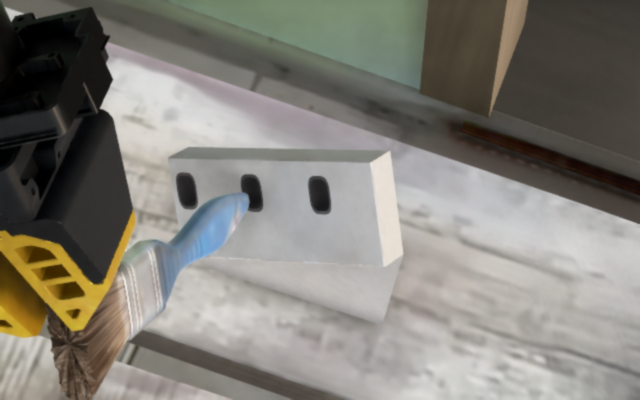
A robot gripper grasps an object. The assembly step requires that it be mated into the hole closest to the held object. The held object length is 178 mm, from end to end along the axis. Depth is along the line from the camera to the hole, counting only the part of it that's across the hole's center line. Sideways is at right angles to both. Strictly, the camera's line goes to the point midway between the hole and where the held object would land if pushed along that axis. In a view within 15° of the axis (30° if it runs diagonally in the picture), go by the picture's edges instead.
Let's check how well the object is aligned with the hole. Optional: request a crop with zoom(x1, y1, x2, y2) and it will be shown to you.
zoom(180, 130, 300, 250)
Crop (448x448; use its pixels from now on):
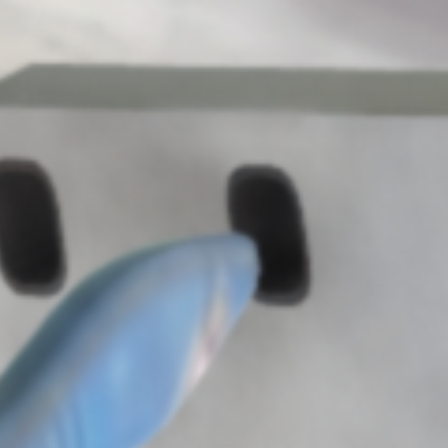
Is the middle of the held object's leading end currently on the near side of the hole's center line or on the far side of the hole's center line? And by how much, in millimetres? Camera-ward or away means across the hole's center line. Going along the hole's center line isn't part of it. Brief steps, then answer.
Leading end at (243, 253), hole at (268, 235)
Gap along the axis ≈ 8.3 mm
Pushed straight in, it lands at (282, 231)
Its miss has a component of 13.6 px to the near side
Scale that way ≈ 7.01 px/mm
Offset = 13.6 / 7.01 = 1.9 mm
Answer: near side, 1.9 mm
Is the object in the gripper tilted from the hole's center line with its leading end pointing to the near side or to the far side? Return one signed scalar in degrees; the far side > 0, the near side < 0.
12
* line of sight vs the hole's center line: 37°
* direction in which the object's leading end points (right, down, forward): [0.30, -0.28, 0.91]
